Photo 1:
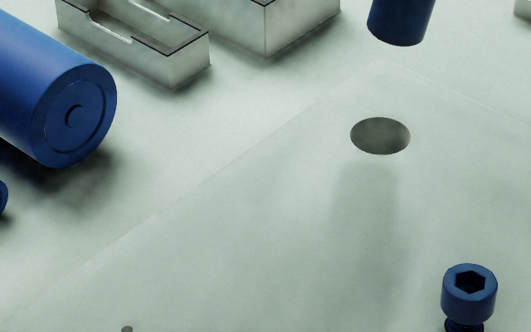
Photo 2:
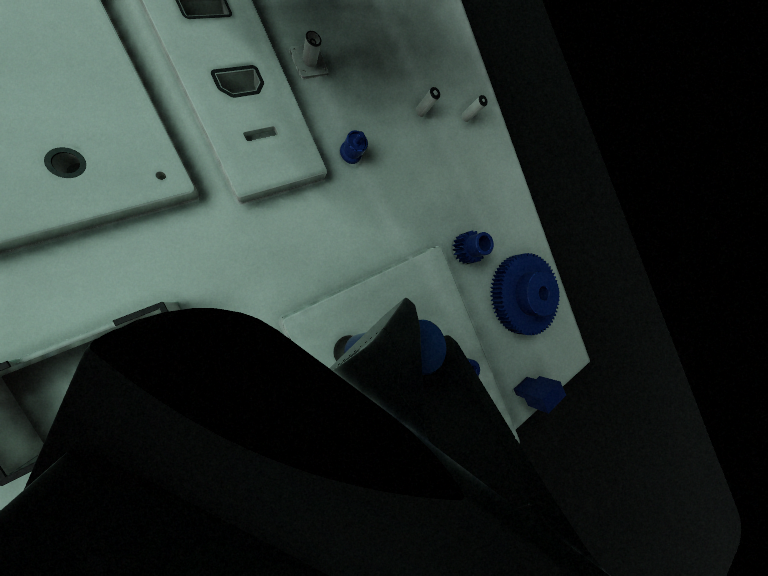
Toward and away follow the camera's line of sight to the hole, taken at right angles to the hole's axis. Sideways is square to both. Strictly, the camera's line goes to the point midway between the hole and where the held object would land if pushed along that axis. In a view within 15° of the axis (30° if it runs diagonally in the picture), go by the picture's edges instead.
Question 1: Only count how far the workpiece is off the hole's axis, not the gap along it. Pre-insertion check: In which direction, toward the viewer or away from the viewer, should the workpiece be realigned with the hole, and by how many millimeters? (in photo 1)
Toward the viewer, 5 mm
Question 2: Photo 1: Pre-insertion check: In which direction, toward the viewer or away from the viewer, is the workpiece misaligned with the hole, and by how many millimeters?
Away from the viewer, 5 mm
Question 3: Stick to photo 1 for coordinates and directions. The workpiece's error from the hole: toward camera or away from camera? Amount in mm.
Away from camera, 5 mm.
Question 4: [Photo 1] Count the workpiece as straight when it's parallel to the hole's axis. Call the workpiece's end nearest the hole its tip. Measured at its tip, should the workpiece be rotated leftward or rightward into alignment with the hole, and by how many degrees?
Rightward, 11°
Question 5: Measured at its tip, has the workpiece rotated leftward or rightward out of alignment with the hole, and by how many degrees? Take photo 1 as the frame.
Leftward, 11°
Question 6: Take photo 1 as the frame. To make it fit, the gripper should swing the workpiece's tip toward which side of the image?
Right
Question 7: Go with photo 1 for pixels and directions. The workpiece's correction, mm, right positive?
-2 mm
